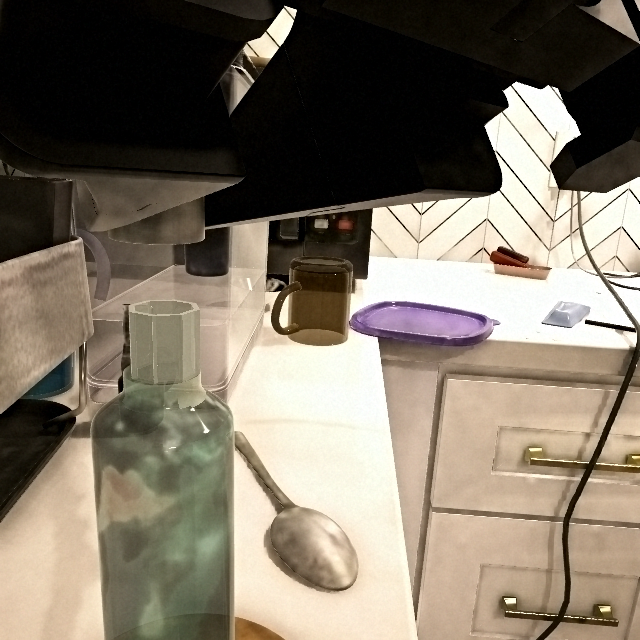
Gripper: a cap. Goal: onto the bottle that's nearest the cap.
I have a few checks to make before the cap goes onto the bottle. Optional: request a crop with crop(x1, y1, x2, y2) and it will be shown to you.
crop(90, 200, 240, 350)
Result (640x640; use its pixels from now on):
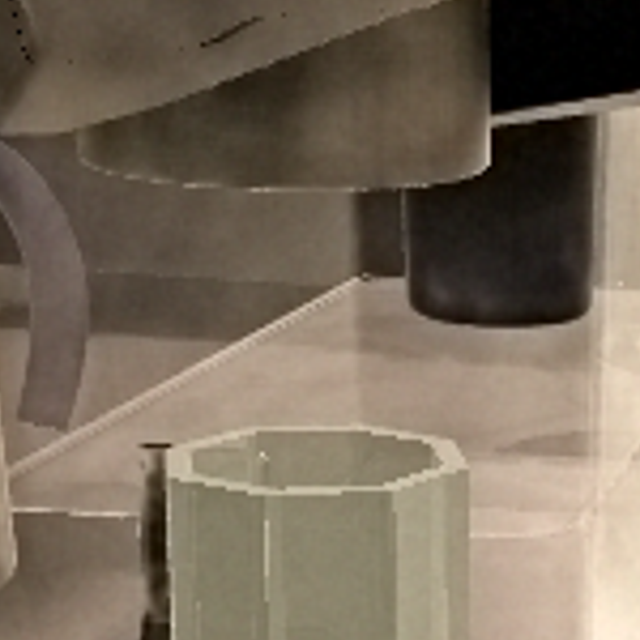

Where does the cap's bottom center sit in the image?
(288, 161)

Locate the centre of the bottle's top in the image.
(316, 457)

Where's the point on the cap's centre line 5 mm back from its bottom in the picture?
(286, 75)

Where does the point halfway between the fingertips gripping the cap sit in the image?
(198, 70)

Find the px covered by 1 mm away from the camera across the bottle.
4.0

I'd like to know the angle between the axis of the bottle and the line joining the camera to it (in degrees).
76°

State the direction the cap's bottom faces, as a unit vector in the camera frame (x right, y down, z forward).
[-0.06, 0.96, 0.28]

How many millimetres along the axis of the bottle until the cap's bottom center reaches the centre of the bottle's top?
17.1 mm

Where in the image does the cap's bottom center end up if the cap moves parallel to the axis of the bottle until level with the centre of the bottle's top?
(295, 446)

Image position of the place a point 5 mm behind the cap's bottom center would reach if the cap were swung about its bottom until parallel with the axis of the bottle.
(286, 74)

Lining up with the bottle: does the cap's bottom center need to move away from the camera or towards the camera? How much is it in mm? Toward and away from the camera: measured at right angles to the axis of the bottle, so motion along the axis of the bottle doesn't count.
Towards, 2.8 mm

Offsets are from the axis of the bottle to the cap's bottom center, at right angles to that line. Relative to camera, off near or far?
Far

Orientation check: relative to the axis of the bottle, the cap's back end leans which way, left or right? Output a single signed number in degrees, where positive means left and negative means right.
0

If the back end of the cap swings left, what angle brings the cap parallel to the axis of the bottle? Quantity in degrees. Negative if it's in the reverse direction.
0

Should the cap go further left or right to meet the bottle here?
right

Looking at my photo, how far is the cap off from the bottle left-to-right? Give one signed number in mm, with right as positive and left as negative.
-1.2 mm

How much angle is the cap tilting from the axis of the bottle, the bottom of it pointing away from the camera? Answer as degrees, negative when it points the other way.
1
